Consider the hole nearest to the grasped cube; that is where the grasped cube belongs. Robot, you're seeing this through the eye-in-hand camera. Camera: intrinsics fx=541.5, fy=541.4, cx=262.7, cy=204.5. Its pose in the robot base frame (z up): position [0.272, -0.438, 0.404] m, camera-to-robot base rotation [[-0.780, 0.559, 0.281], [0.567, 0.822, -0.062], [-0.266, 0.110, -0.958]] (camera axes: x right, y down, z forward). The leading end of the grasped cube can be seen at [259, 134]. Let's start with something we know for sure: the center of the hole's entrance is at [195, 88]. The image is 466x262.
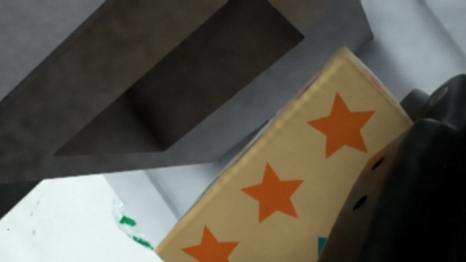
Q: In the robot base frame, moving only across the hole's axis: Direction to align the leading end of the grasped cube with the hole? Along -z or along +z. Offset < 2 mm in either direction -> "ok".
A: -z
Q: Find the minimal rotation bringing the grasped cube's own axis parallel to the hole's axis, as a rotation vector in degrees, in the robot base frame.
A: [13, 0, -9]
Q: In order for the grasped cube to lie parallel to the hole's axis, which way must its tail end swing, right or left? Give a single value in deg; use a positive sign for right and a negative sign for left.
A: -11
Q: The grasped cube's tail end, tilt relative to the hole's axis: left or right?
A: right
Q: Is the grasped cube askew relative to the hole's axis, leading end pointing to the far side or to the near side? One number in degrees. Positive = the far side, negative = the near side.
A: -11
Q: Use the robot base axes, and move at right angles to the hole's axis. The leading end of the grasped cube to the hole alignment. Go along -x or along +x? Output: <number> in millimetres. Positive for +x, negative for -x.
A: 8.0
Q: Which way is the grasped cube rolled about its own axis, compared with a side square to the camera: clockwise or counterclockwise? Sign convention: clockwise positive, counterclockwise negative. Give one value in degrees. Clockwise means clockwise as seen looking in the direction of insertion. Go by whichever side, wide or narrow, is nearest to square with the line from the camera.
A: -14
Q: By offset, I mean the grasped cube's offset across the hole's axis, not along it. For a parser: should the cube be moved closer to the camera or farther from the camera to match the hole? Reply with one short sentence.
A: It should be moved farther from the camera.
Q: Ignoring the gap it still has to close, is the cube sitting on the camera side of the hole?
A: Yes
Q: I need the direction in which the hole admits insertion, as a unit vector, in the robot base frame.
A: [0.00, -1.00, 0.00]
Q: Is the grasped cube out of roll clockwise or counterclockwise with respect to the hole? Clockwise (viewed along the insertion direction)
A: counterclockwise
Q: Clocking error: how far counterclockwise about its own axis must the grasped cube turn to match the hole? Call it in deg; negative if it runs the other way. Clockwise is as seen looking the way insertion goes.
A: -2
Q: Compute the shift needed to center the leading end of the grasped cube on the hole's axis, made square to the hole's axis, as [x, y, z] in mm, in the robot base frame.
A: [8.0, 0.0, -4.1]
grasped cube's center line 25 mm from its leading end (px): [330, 202]
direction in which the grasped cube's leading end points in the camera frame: [-0.72, -0.68, -0.12]
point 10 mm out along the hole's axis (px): [217, 119]
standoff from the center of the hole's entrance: 20.7 mm
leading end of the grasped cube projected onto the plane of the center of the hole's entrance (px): [213, 67]
